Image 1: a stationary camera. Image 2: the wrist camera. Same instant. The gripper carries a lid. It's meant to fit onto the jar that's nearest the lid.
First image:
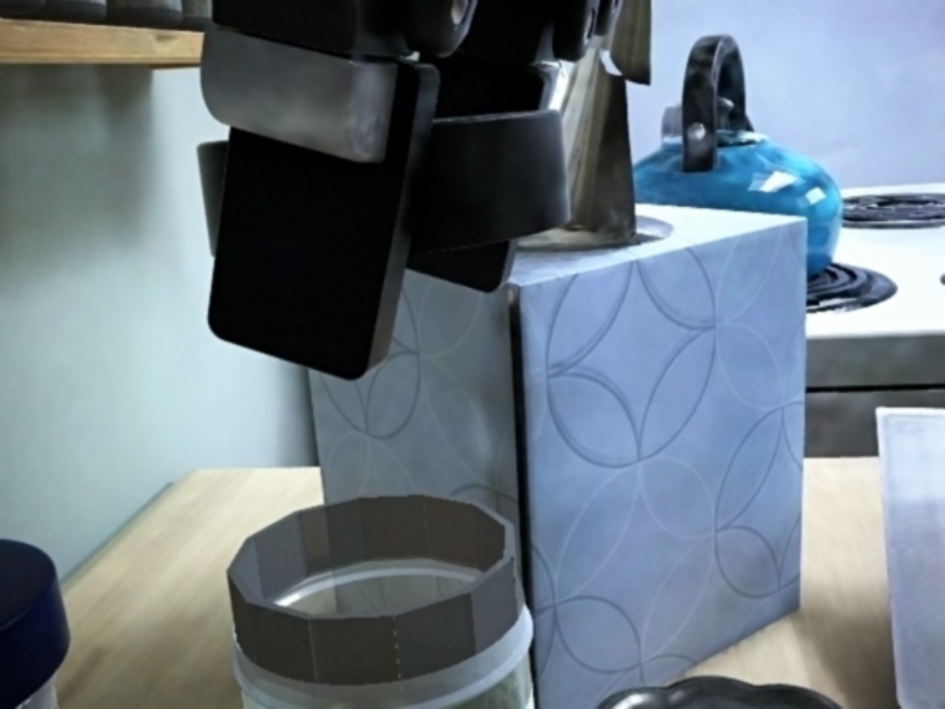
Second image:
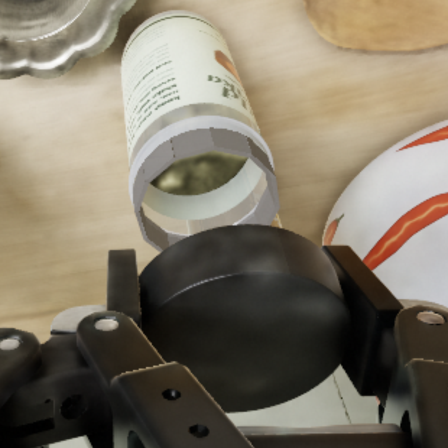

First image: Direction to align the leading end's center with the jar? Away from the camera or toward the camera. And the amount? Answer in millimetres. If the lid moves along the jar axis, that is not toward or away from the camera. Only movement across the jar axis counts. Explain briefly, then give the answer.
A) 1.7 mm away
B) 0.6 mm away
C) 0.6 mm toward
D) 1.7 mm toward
The first image: leading end at (392, 234), jar at (373, 547)
The second image: leading end at (231, 303), jar at (207, 209)
Let g be the gap along the axis, d the offset away from the first image's camera, and s the offset to the right in the first image
s ≈ 7.4 mm
In the first image it looks 43.8 mm out along the axis: 0.91 g + 0.42 d - 0.01 s = 43.8
In the second image it looks 0.5 mm across the axis (right is positive): -0.99 d - 0.16 s = 0.5
Solving: g = 49.0 mm, d = -1.7 mm
So: A

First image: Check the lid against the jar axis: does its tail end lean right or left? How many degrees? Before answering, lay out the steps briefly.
Leading end at (392, 234)
10 mm back along its center line: (384, 164)
If it were straight, that would be at (385, 164)
The difference has a component of 1.0 px left
At about 7.06 px/mm, that's 1.0 / 7.06 = 0.1 mm
Its tail end leans asin(0.1 / 10) = 1° that way, so its leading end points right
So: 1 deg left

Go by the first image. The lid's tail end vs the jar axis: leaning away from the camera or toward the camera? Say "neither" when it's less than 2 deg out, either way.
neither
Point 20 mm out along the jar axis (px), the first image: (361, 426)
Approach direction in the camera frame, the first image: [0.07, 0.96, 0.25]
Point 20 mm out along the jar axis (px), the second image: (216, 250)
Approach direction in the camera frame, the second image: [-0.02, -0.68, 0.73]
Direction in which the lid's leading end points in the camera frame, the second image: [-0.01, -0.70, 0.72]
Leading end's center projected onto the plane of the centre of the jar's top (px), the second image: (204, 190)
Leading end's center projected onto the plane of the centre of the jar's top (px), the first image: (421, 546)

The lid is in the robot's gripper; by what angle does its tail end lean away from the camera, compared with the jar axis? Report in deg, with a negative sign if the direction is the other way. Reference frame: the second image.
1

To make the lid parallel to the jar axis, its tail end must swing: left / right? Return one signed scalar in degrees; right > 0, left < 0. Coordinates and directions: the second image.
1
